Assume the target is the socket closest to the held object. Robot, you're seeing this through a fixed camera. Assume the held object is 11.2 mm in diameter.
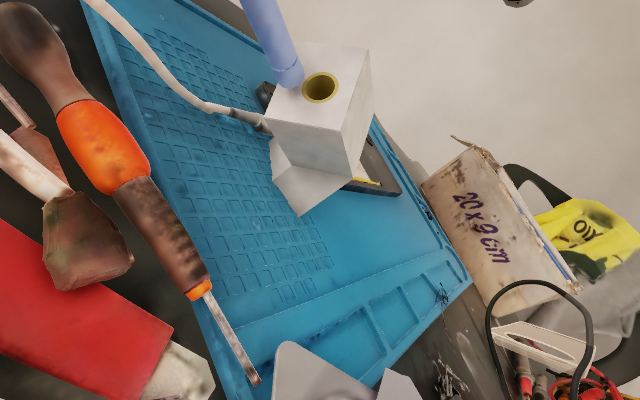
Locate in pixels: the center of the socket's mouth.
(319,87)
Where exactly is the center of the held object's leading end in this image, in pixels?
(292,78)
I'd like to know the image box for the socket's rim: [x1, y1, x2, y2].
[305, 75, 334, 100]
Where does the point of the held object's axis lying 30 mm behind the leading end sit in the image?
(264,15)
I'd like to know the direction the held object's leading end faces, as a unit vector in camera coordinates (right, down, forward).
[0.22, 0.35, 0.91]
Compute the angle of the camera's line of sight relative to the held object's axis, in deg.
43 deg
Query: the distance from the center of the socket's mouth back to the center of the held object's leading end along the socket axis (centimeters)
0.44 cm
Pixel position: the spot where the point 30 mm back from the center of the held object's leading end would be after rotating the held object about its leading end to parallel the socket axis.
(266,15)
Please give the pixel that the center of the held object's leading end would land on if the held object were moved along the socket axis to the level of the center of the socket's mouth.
(295,86)
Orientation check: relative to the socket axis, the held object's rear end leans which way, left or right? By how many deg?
Left, 1 deg
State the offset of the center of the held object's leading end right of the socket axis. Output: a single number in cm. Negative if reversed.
-0.90
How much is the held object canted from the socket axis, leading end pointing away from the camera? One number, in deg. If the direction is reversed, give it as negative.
-1
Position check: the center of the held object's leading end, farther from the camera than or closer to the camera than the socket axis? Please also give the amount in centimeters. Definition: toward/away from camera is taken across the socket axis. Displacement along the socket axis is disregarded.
Farther, 0.49 cm
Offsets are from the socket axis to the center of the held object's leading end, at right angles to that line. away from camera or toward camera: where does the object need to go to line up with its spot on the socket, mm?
toward camera, 4.9 mm
